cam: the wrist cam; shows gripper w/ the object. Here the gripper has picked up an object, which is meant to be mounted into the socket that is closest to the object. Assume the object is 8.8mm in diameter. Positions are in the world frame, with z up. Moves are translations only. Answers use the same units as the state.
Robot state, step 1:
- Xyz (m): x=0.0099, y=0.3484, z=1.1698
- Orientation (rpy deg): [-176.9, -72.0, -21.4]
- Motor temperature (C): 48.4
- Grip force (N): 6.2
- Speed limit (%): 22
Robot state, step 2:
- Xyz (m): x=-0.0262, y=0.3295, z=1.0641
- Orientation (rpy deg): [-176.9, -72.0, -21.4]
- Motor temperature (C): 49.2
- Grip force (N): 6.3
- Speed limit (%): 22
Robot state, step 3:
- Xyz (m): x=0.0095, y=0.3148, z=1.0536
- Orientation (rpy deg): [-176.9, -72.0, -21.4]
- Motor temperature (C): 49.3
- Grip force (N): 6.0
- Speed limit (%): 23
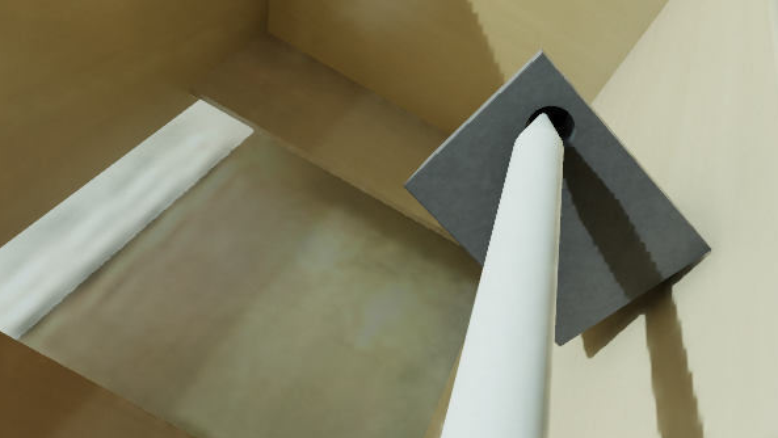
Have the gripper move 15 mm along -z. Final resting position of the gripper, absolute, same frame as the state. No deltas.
x=0.0095, y=0.3148, z=1.0386
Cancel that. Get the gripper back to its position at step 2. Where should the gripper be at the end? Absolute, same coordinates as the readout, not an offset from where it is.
x=-0.0262, y=0.3295, z=1.0641
